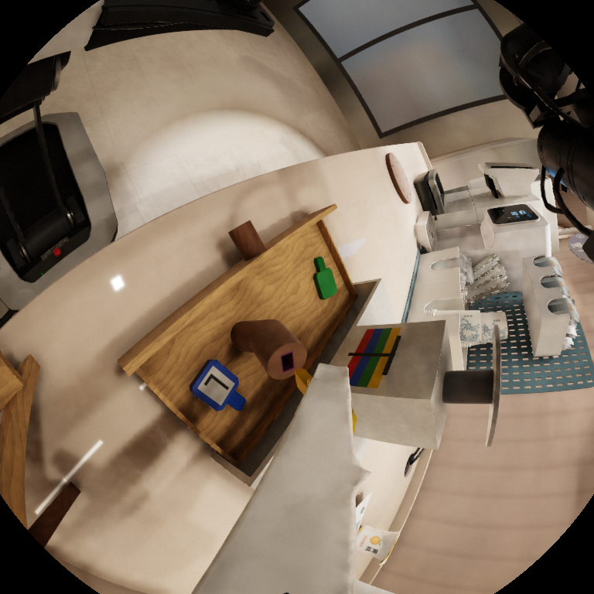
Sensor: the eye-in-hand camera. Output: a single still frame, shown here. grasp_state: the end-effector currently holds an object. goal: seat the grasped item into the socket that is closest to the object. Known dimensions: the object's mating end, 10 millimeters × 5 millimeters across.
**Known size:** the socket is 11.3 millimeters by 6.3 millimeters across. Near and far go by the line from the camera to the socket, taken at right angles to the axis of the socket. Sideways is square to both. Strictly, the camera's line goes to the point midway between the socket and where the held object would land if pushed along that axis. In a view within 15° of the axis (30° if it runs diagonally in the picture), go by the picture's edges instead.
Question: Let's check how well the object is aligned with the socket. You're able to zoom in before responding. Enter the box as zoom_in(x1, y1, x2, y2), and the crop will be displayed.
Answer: zoom_in(240, 300, 340, 400)
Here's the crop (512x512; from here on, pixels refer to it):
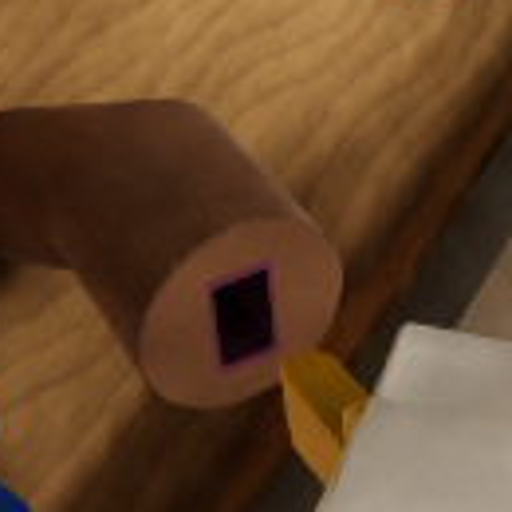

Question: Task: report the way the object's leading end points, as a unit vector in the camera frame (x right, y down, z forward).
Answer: [-0.50, -0.39, 0.78]

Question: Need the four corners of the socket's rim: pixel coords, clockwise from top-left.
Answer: (212, 290), (267, 267), (274, 345), (222, 367)

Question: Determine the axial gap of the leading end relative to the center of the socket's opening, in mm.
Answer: 16

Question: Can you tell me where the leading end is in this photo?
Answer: (296, 382)

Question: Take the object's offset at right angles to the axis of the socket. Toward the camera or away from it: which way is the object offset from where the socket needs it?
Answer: Toward

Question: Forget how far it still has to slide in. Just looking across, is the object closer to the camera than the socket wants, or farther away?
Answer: closer

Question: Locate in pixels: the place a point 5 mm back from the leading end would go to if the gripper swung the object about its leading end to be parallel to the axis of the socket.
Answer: (325, 416)

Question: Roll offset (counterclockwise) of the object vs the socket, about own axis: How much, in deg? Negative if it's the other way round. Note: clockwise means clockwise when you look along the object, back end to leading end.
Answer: 2

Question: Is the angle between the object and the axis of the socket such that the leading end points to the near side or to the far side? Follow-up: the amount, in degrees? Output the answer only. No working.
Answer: 1 degree to the far side

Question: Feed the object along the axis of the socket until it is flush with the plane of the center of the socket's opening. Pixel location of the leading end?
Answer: (217, 284)

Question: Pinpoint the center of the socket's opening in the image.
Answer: (244, 318)
